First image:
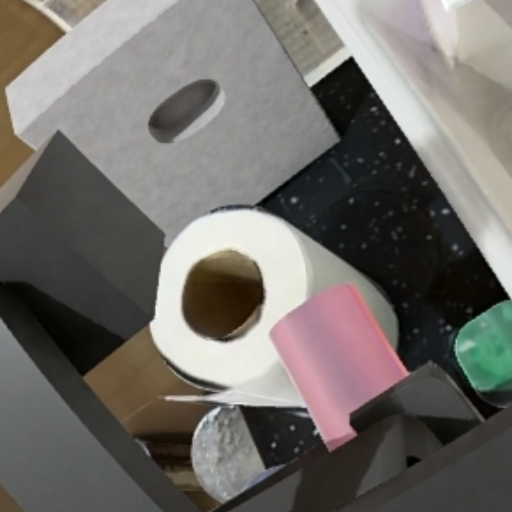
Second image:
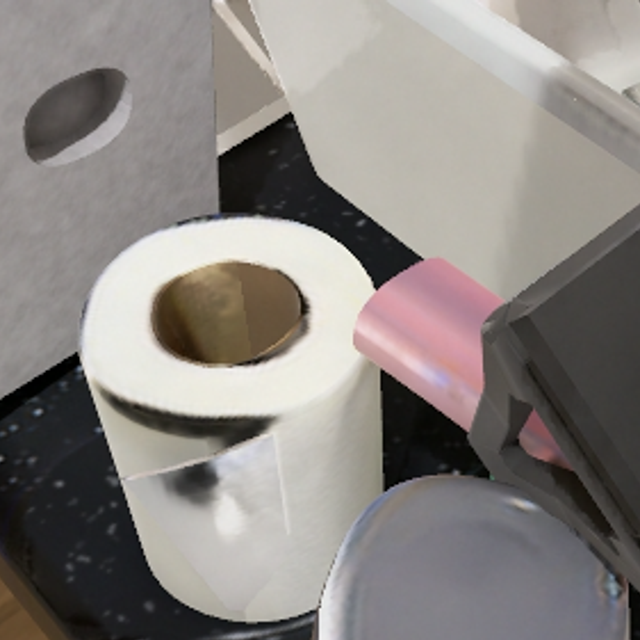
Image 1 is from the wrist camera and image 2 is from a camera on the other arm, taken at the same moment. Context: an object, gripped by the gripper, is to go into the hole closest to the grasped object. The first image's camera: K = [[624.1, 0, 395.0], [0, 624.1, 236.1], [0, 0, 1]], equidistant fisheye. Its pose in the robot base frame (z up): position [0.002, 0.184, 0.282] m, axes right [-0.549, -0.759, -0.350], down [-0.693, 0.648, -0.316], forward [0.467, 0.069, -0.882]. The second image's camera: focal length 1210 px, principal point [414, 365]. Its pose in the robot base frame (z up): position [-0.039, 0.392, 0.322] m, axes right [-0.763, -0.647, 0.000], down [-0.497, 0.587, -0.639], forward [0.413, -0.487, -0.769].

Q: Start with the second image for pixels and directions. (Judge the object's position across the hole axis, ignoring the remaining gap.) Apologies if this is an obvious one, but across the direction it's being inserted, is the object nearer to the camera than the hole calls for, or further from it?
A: nearer

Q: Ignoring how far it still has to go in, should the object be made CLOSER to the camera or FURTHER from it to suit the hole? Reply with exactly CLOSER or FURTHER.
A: FURTHER

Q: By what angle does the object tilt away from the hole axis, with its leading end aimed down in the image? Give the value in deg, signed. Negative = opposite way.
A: -3

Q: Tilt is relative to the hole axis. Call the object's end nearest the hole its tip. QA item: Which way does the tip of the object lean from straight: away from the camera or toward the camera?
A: The tip leans 2° away from the camera.
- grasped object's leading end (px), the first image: [313, 314]
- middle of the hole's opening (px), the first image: [186, 112]
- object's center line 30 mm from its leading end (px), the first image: [354, 387]
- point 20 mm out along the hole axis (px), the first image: [202, 137]
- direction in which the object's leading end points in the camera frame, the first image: [-0.50, -0.73, 0.47]
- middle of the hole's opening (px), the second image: [79, 117]
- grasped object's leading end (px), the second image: [401, 304]
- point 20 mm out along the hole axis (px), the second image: [124, 145]
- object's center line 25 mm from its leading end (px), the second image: [475, 357]
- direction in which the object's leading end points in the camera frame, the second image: [-0.72, -0.53, 0.45]
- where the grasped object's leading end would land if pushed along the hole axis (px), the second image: [80, 102]
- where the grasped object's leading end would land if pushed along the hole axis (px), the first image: [183, 105]
